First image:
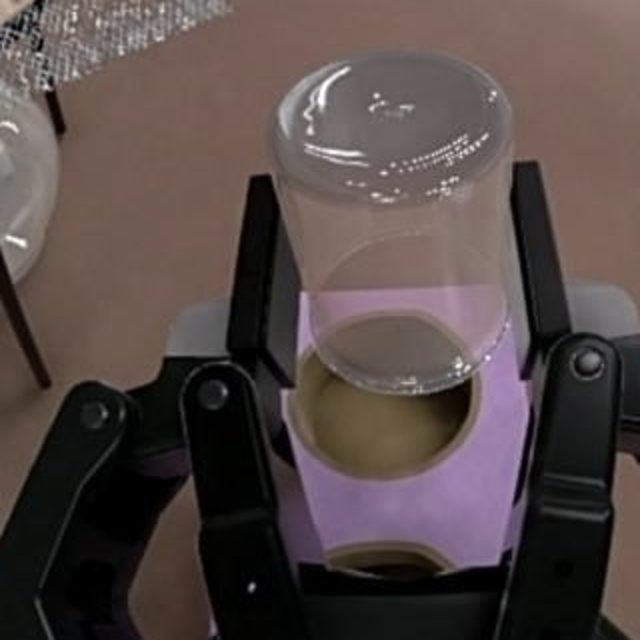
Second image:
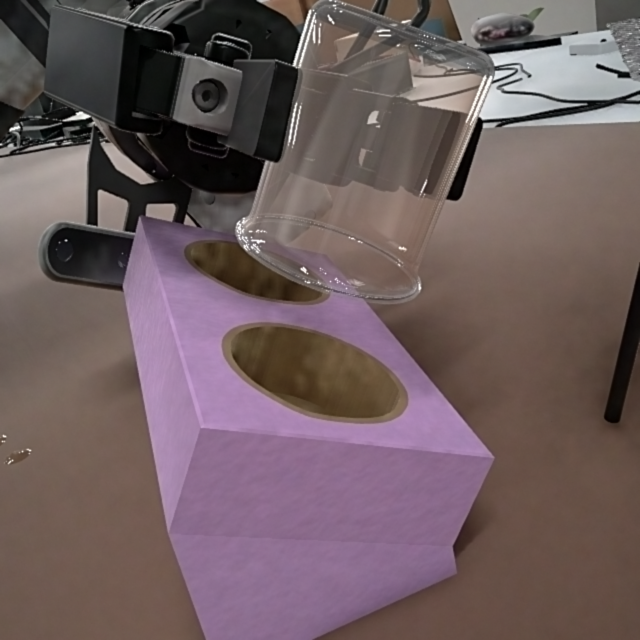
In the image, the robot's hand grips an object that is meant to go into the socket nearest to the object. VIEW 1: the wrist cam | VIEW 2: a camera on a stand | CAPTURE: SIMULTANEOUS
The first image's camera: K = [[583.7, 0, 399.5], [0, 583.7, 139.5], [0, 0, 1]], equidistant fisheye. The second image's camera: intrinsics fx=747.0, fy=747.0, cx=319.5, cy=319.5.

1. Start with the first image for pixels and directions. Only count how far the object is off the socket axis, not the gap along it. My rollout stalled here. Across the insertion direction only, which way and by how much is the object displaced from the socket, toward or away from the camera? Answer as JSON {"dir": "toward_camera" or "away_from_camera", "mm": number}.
{"dir": "away_from_camera", "mm": 3.6}
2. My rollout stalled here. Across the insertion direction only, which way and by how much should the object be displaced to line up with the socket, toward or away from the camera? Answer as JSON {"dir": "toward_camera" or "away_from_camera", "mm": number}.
{"dir": "toward_camera", "mm": 3.6}
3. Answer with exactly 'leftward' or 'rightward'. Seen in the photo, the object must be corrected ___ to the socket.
leftward
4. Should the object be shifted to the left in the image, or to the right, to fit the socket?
It should be shifted to the left.
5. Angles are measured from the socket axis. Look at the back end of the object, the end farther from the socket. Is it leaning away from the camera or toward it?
Away
